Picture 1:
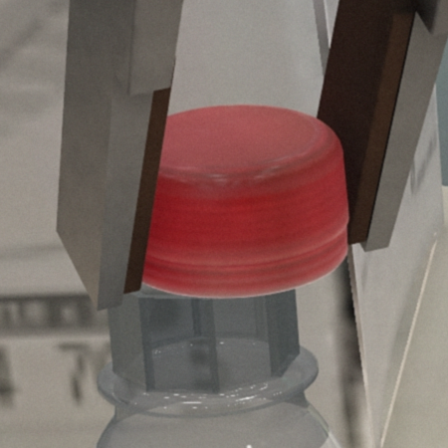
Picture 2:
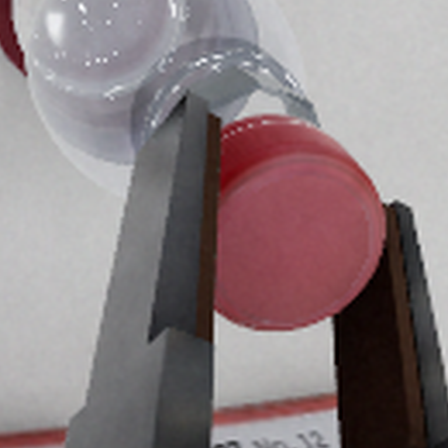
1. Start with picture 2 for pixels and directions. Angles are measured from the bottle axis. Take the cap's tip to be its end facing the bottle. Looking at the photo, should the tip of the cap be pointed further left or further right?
It should be pointed further left.
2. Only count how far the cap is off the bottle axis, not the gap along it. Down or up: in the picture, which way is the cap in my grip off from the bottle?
down
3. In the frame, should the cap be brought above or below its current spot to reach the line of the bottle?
Above
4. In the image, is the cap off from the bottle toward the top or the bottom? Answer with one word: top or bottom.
bottom
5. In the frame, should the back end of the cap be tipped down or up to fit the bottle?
up
